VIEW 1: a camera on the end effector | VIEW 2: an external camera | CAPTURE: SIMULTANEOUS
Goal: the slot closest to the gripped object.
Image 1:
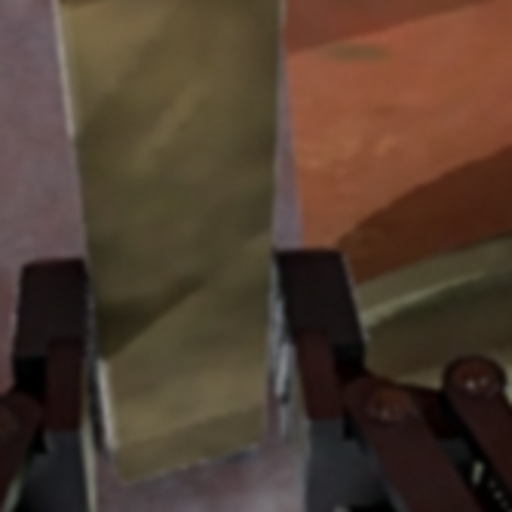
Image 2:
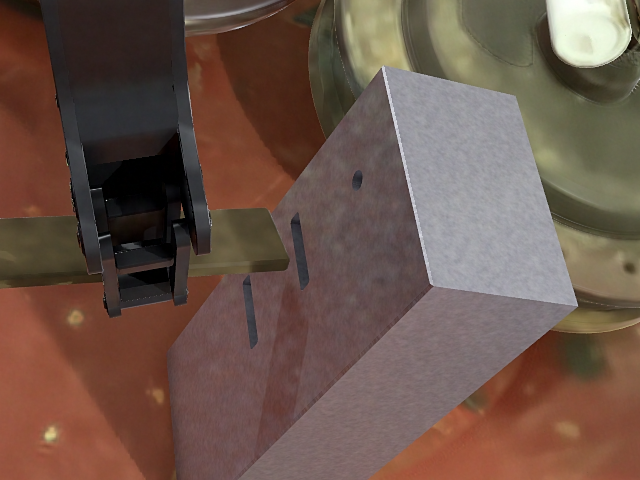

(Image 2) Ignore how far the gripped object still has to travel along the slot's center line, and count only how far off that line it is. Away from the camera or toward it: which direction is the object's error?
Toward the camera.
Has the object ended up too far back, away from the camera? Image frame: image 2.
No
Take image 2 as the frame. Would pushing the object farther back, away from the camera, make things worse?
No
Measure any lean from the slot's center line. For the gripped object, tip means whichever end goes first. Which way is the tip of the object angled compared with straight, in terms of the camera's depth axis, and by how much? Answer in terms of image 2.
Toward the camera, 4°
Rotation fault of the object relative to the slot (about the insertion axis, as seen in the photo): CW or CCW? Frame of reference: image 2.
CCW
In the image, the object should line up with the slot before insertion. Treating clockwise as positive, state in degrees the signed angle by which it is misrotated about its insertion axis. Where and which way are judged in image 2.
-15°
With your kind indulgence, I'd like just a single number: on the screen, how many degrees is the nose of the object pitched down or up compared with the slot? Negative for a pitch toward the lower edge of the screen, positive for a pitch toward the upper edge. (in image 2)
+11°
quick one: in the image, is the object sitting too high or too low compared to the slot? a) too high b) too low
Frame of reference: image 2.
a
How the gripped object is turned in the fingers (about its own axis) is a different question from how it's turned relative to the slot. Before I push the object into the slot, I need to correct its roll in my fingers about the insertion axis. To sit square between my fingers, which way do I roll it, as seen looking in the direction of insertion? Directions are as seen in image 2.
Clockwise
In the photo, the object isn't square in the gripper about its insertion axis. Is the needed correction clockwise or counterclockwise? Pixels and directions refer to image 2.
Clockwise
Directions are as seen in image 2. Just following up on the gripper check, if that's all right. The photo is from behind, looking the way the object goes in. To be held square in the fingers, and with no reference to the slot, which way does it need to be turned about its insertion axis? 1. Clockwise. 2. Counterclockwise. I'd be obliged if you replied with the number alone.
1
